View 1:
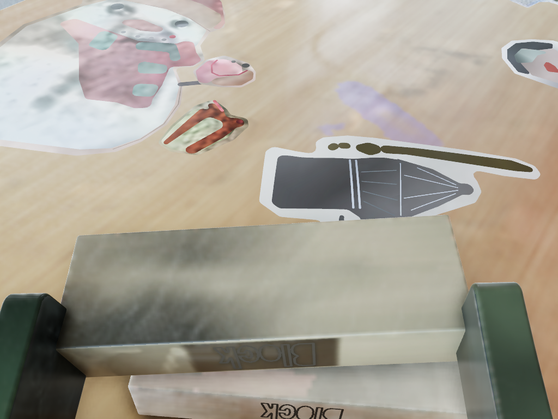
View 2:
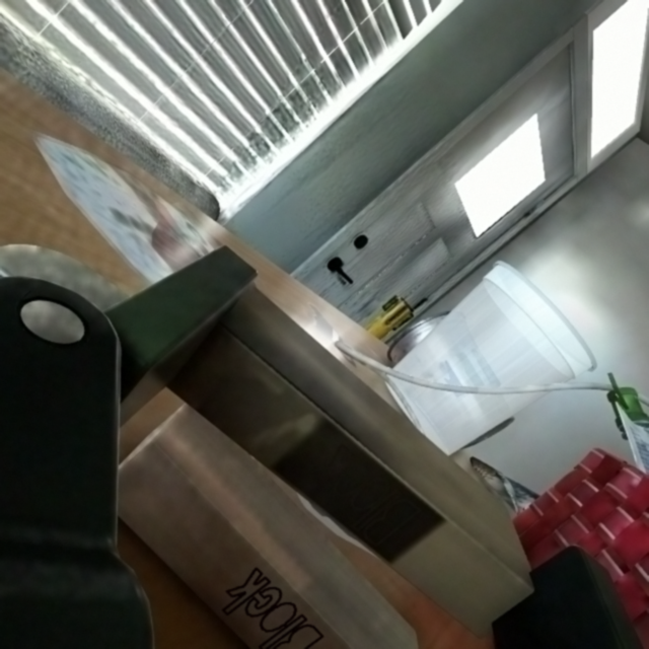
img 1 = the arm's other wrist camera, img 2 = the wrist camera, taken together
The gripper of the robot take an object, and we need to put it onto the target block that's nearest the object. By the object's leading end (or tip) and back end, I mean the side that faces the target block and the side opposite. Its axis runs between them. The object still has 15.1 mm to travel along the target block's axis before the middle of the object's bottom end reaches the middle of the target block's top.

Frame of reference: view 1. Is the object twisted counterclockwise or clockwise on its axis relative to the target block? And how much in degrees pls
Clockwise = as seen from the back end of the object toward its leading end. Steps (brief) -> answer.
Across its leading end, its midline runs from (90, 321) to (449, 303)
Matched to the target block, that would run from (93, 307) to (451, 318)
So it's rolled about 5° counterclockwise
Answer: Counterclockwise, 5°
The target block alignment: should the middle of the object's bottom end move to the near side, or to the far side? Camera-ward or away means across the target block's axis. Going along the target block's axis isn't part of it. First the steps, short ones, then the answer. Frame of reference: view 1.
View 1: leading end at (266, 312), target block at (302, 349)
View 2: leading end at (333, 477), target block at (304, 550)
Let g be the gap along the axis, d the offset away from view 1's camera, and s the offset to the right in view 1
s ≈ -8.5 mm
In view 1 it looks 6.2 mm out along the axis: 0.48 g + 0.87 d + 0.06 s = 6.2
In view 2 it looks 11.9 mm out along the axis: 0.9 g + 0.39 d + 0.17 s = 11.9
Solving: g = 15.1 mm, d = -0.6 mm
Answer: Far side
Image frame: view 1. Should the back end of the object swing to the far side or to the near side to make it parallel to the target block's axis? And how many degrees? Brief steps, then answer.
Leading end at (266, 312)
10 mm back along its center line: (262, 289)
If it were straight, that would be at (267, 284)
The difference has a component of 5.1 px to the near side
At about 4.29 px/mm, that's 5.1 / 4.29 = 1.2 mm
Its back end leans asin(1.2 / 10) = 7° that way, so its leading end points to the far side
Answer: Far side, 7°
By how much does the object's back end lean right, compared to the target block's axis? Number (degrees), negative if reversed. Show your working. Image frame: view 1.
Leading end at (266, 312)
10 mm back along its center line: (262, 289)
If it were straight, that would be at (267, 284)
The difference has a component of 4.9 px left
At about 5.16 px/mm, that's 4.9 / 5.16 = 0.9 mm
Its back end leans asin(0.9 / 10) = 5° that way, so its leading end points right
Answer: -5
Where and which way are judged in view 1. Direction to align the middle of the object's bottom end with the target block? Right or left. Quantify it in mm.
Right, 8.5 mm
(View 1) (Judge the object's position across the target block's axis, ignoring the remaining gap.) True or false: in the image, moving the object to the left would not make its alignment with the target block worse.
False
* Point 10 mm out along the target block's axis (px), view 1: (306, 326)
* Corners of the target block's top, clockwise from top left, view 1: (152, 291), (459, 314), (478, 417), (125, 388)
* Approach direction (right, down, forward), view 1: [-0.03, 0.68, 0.73]
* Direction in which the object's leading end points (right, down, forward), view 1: [0.07, 0.60, 0.80]
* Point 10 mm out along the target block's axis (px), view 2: (342, 521)
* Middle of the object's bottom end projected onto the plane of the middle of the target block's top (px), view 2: (275, 522)
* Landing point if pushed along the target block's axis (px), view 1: (265, 348)
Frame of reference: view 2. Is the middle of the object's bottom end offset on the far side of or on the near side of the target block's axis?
Near side
